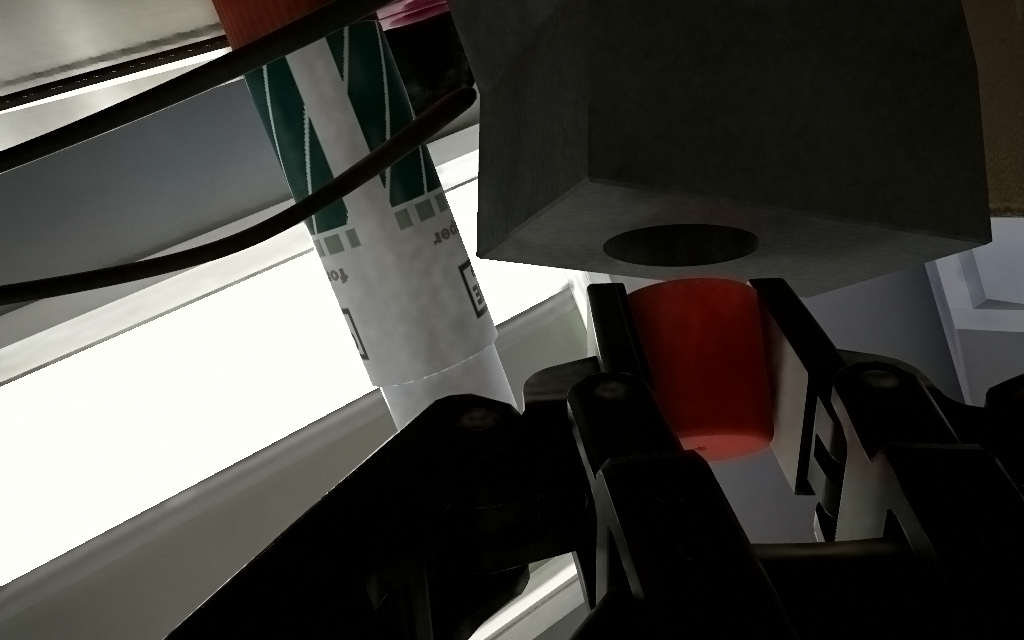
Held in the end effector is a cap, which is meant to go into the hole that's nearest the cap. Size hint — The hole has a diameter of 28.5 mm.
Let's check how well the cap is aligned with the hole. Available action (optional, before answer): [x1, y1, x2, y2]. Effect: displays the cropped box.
[480, 110, 890, 520]
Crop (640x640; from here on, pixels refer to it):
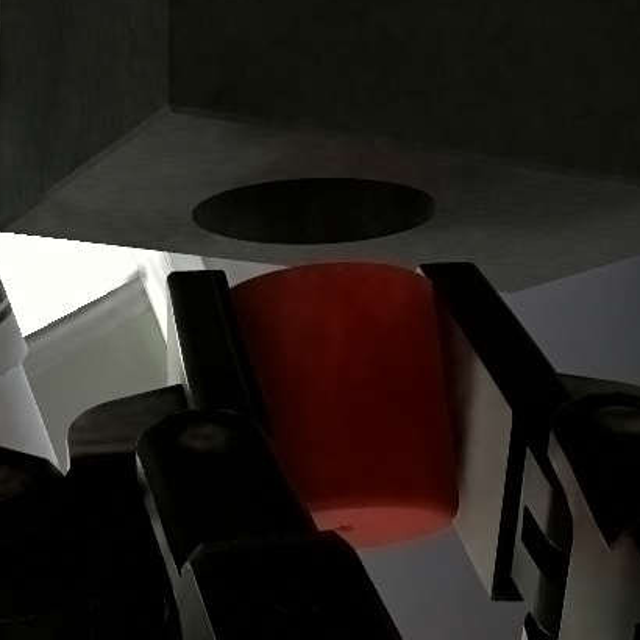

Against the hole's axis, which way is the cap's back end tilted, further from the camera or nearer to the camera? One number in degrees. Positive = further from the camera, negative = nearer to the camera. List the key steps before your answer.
If it were straight, the cap would be seen about 78° from end-on
It's seen about 70° from end-on
Its back end leans 78 - 70 = 8° nearer to the camera, so its leading end points further from the camera
Answer: -8

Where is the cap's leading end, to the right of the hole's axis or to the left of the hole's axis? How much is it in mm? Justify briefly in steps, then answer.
Leading end at (319, 305), hole at (313, 214)
Gap along the axis ≈ 11.0 mm
Pushed straight in, it lands at (318, 213)
Its miss has a component of 4.7 px to the right
Scale that way ≈ 8.66 px/mm
Offset = 4.7 / 8.66 = 0.5 mm
Answer: Right, 0.5 mm

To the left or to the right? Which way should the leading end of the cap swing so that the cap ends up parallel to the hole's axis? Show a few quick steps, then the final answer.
Leading end at (319, 305)
20 mm back along its center line: (338, 472)
If it were straight, that would be at (323, 477)
The difference has a component of 14.9 px to the right
At about 9.08 px/mm, that's 14.9 / 9.08 = 1.6 mm
Its back end leans asin(1.6 / 20) = 5° that way, so its leading end points to the left
Answer: Right

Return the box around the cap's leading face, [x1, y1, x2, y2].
[205, 260, 436, 343]

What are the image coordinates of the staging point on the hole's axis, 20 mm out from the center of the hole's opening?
(316, 382)

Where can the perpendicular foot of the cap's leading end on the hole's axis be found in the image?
(315, 305)

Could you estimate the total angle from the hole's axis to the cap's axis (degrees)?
10°
